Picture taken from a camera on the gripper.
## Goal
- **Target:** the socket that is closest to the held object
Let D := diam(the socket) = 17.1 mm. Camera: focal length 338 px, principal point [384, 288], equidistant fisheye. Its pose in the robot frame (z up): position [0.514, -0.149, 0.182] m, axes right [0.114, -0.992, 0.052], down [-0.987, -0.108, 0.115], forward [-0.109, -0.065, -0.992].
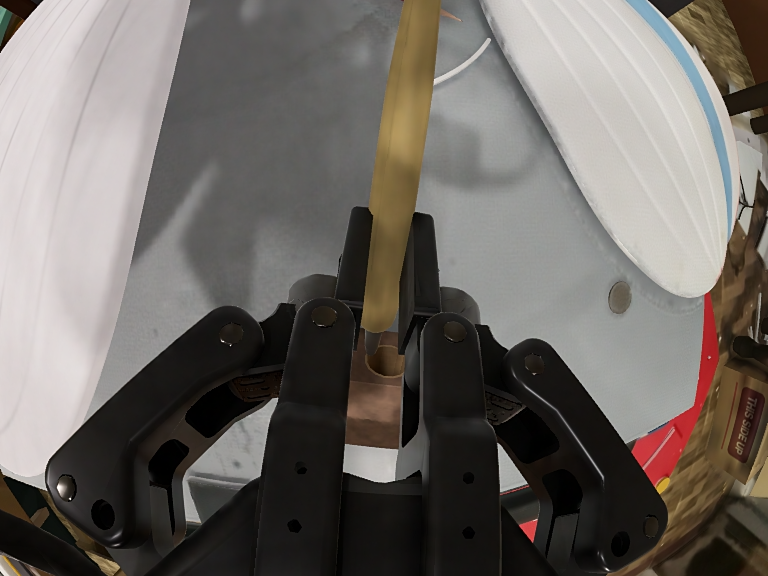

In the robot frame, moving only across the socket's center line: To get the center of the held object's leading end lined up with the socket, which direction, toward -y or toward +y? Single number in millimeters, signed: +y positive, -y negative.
-7
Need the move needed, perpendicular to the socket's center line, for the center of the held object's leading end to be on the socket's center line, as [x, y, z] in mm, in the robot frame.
[-1.2, -7.3, 2.3]
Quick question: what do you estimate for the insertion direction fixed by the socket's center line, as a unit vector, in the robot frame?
[-0.89, 0.00, -0.46]
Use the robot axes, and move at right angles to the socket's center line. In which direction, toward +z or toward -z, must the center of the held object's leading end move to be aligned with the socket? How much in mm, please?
+z, 2 mm
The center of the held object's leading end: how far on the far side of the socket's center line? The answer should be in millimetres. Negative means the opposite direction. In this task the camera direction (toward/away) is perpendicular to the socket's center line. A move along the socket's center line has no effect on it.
2
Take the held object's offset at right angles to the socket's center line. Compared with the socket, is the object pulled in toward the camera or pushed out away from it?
Pushed out
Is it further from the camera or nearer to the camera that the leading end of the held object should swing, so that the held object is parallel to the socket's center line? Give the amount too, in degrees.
Nearer, 5°
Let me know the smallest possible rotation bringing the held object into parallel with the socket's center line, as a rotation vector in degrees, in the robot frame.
[0, 5, 0]
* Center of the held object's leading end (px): [370, 352]
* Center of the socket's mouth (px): [387, 360]
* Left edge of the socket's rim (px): [367, 357]
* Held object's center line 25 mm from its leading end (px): [377, 308]
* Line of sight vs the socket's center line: 45°
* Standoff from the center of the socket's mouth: 1 mm
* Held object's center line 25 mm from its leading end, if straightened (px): [377, 304]
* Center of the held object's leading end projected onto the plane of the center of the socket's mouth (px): [370, 354]
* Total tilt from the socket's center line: 5°
